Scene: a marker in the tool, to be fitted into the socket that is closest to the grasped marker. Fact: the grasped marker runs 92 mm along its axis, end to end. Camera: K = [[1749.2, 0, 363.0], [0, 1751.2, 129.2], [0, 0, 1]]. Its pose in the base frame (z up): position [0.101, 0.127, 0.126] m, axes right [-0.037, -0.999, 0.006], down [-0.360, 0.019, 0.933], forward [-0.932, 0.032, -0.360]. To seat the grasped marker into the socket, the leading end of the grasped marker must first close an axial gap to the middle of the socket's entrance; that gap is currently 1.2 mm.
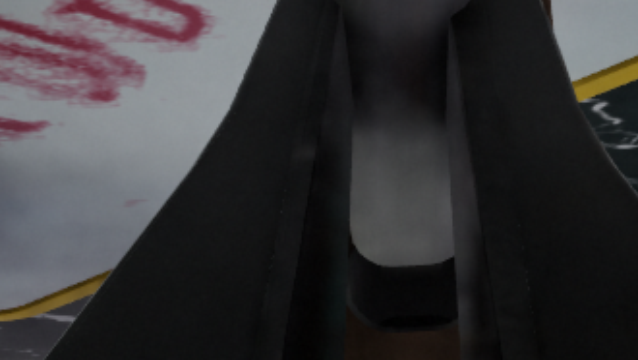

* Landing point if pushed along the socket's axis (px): (409, 235)
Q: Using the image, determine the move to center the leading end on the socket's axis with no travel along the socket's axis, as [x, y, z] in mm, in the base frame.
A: [0.0, -0.3, 5.3]
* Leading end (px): (409, 231)
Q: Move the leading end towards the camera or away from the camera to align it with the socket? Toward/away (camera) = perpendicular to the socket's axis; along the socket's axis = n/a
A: Towards
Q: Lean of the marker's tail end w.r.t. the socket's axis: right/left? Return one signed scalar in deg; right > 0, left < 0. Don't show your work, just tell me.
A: 0
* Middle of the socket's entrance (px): (413, 279)
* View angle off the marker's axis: 29 deg
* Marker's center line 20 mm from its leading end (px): (405, 137)
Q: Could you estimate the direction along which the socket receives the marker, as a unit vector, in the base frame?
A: [-1.00, 0.00, 0.00]
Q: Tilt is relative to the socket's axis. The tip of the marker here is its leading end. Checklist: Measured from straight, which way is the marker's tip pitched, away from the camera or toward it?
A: The tip is pitched 12° toward the camera.
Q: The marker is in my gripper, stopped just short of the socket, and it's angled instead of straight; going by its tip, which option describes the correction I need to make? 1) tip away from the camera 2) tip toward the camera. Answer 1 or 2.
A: 1
